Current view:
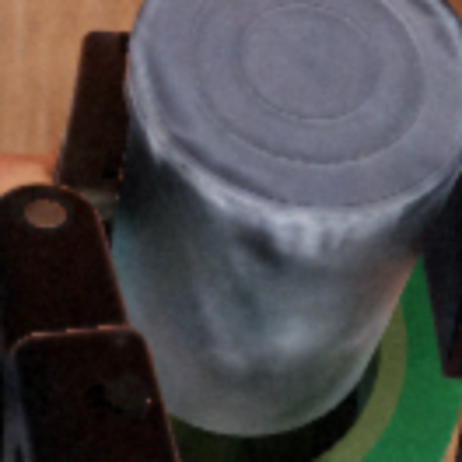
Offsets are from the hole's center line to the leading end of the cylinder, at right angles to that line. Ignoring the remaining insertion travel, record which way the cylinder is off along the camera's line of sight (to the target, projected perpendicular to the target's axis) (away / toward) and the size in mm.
Away, 3 mm

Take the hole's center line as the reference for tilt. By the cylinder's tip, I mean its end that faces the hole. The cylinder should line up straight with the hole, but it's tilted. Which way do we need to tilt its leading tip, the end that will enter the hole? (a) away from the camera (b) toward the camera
a
